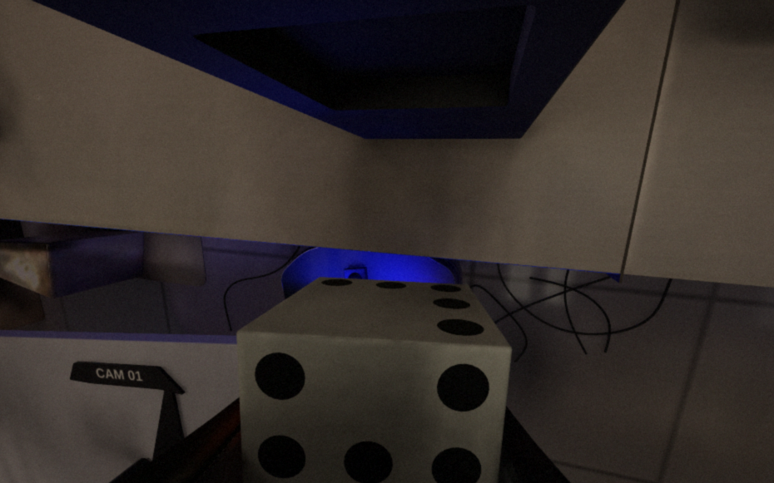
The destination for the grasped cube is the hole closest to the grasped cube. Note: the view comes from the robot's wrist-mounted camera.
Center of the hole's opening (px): (391, 80)
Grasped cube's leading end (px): (385, 299)
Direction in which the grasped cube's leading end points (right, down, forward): [0.04, -0.98, -0.17]
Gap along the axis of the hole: 59.8 mm
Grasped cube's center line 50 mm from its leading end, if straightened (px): (383, 441)
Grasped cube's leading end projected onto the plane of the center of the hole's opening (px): (389, 72)
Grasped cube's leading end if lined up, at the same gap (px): (387, 293)
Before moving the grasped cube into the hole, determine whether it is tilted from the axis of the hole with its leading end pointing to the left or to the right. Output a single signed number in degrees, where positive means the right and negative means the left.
+1
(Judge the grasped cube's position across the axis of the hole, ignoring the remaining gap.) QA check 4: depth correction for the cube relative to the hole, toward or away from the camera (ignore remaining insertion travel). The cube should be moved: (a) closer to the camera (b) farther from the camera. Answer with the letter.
b
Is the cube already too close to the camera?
Yes
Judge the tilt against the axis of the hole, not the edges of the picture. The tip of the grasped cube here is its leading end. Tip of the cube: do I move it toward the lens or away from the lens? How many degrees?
Toward the lens, 4°
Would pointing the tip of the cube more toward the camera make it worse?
No
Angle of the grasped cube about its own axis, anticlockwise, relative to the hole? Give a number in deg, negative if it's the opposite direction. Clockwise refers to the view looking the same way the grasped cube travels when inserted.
-11
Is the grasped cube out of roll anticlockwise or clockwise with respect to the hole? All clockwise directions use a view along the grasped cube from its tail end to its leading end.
Clockwise
